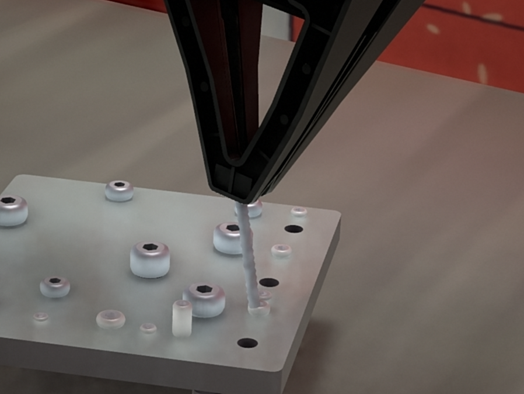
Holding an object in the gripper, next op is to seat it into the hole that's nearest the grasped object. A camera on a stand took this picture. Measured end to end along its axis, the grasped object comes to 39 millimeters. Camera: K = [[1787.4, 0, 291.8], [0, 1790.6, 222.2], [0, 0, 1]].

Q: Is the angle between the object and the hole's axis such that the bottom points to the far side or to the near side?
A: Near side

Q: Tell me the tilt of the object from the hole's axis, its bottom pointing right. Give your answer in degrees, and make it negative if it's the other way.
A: 10

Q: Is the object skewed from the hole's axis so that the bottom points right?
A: Yes

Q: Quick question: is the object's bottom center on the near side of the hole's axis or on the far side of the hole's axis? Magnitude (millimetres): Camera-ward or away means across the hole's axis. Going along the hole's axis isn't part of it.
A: 1.3 mm to the near side

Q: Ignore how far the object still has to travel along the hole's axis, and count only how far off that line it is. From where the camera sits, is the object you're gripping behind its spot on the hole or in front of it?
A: In front
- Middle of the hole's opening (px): [247, 343]
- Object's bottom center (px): [254, 307]
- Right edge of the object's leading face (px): [260, 306]
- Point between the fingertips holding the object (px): [236, 184]
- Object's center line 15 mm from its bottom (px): [248, 255]
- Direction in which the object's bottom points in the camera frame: [0.12, 0.98, 0.14]
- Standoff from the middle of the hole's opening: 12.3 mm
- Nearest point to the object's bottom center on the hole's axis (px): [249, 304]
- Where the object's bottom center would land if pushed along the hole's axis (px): [252, 345]
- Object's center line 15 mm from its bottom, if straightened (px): [256, 259]
